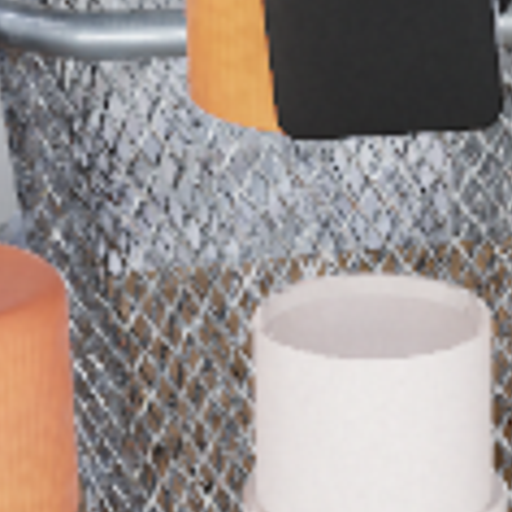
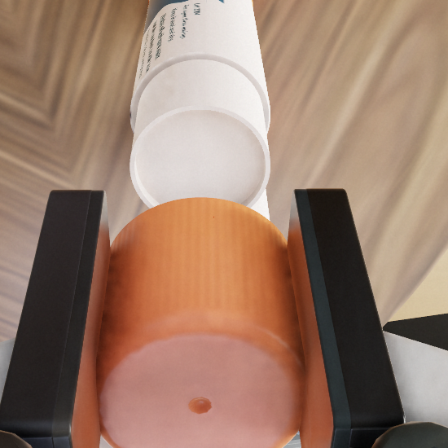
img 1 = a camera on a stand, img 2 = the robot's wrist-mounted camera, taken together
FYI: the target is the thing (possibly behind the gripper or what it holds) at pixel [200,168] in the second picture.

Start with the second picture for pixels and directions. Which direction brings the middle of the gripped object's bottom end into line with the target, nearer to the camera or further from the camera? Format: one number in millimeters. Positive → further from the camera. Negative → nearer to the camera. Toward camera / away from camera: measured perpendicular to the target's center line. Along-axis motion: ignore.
-3.8

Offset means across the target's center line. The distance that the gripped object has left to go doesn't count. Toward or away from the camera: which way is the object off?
Away from the camera
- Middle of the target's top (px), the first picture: (372, 314)
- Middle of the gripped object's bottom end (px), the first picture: (329, 88)
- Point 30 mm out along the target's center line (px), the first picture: (366, 30)
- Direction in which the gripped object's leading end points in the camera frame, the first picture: [-0.02, 0.91, 0.41]
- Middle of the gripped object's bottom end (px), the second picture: (200, 275)
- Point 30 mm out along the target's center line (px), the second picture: (199, 281)
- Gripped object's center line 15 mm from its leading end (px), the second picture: (200, 349)
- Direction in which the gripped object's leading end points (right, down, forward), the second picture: [-0.05, -0.49, 0.87]
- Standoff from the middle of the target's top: 24.0 mm
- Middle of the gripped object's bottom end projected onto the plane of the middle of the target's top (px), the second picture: (200, 187)
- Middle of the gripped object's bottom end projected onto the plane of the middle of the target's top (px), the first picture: (334, 314)
